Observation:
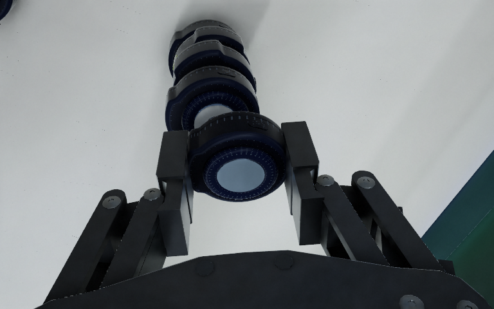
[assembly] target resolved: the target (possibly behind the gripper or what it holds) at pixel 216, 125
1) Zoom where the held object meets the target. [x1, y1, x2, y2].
[130, 70, 290, 230]
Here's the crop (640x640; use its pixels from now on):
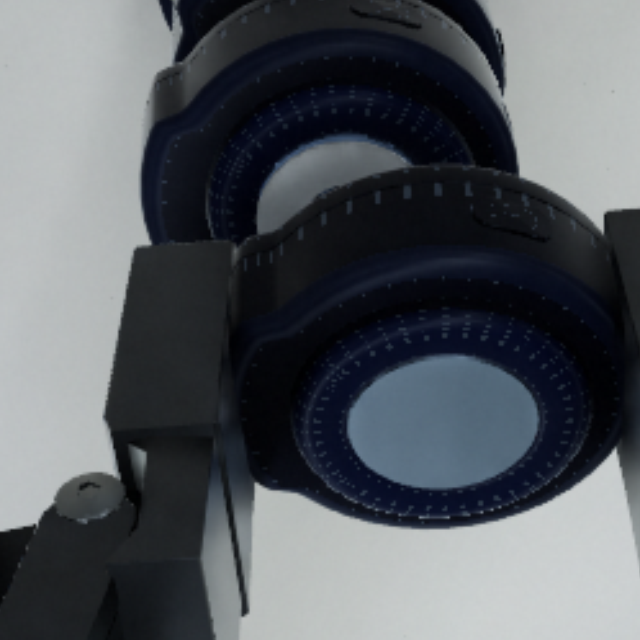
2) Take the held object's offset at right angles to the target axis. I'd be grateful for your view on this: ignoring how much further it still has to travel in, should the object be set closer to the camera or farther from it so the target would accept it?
closer
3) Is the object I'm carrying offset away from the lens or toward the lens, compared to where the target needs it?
It's offset away from the lens.
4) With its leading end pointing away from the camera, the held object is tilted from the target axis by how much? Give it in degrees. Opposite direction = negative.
-9
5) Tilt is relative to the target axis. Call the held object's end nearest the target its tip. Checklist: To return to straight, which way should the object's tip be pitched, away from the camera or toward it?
The tip should be pitched 9° away from the camera.
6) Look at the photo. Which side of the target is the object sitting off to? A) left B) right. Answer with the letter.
B
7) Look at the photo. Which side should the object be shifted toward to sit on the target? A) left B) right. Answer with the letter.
A
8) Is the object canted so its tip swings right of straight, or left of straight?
Right
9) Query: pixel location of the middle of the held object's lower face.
[422, 310]
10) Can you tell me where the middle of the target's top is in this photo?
[345, 221]
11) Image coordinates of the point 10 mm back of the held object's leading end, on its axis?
[429, 405]
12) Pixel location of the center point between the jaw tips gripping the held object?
[425, 340]
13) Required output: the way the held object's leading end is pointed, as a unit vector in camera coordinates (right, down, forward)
[-0.07, -0.70, 0.71]
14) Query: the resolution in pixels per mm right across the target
12.5
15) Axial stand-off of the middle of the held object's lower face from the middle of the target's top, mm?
10 mm
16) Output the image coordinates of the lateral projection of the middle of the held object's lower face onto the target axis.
[353, 291]
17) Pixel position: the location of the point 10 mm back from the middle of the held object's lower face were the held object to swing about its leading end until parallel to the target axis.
[435, 388]
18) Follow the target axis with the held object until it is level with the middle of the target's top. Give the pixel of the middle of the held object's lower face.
[410, 240]
